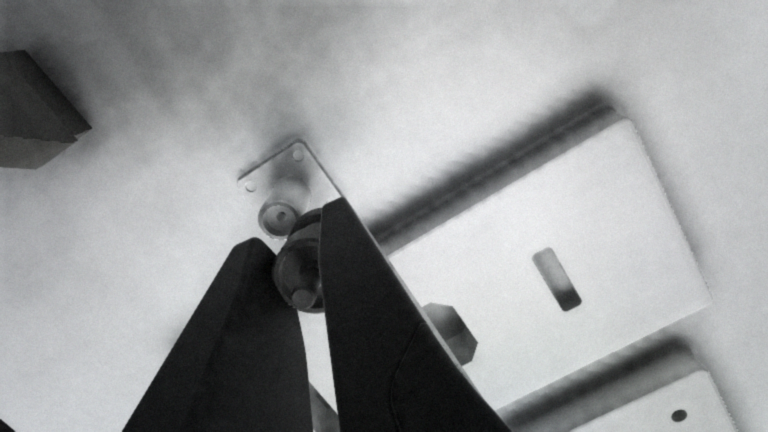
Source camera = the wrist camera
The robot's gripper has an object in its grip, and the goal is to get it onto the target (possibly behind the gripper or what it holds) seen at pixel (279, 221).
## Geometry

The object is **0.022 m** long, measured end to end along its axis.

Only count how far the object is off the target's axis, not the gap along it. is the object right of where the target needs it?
yes

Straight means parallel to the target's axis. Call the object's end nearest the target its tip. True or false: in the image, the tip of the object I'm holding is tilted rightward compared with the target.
True

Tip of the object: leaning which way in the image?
Right

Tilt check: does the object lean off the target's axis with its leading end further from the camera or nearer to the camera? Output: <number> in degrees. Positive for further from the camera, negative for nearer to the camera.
+1

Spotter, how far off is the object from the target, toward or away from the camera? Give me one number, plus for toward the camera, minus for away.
-0.7 mm
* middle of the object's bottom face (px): [328, 243]
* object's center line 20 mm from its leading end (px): [305, 291]
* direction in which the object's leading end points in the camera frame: [0.07, -0.31, 0.95]
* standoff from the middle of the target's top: 1.5 mm
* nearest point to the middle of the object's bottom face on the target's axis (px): [278, 224]
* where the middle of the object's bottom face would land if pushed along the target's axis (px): [328, 240]
